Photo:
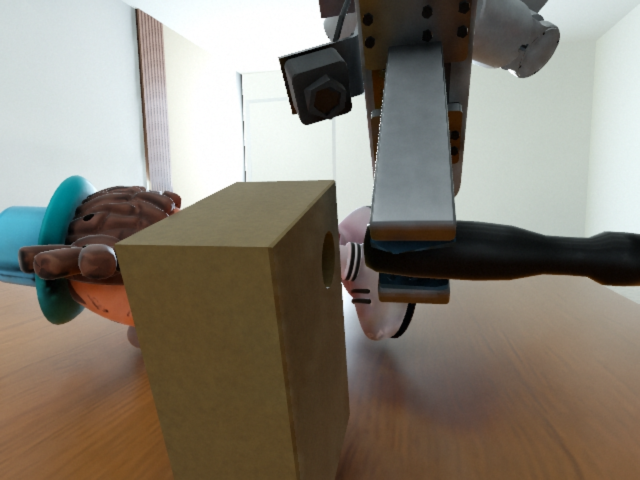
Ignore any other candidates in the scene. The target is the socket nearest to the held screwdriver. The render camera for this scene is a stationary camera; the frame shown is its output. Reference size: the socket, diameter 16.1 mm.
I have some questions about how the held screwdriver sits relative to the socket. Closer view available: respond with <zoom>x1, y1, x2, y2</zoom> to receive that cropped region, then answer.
<zoom>290, 40, 610, 360</zoom>
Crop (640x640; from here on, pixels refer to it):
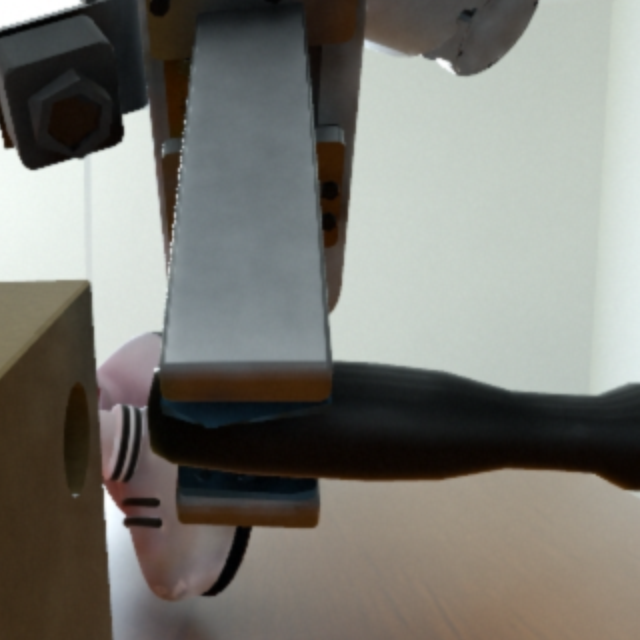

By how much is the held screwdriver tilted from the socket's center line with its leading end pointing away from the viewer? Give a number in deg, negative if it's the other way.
1

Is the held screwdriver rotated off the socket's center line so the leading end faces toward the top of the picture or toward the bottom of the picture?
up

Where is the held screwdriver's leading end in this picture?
(147, 409)

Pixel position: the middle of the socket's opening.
(77, 439)

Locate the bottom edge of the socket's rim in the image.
(76, 497)

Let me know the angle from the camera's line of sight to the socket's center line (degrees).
77°

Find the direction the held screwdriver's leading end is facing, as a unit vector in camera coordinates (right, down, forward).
[-0.96, -0.05, 0.27]

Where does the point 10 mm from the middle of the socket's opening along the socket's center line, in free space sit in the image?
(147, 441)

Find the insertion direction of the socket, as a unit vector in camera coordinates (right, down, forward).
[-0.97, -0.01, 0.25]

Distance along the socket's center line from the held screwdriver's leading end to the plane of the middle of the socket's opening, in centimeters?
1.02 cm

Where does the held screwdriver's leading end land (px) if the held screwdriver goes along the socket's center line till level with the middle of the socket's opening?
(75, 408)

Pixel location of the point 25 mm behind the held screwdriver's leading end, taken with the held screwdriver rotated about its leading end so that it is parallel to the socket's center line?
(340, 411)
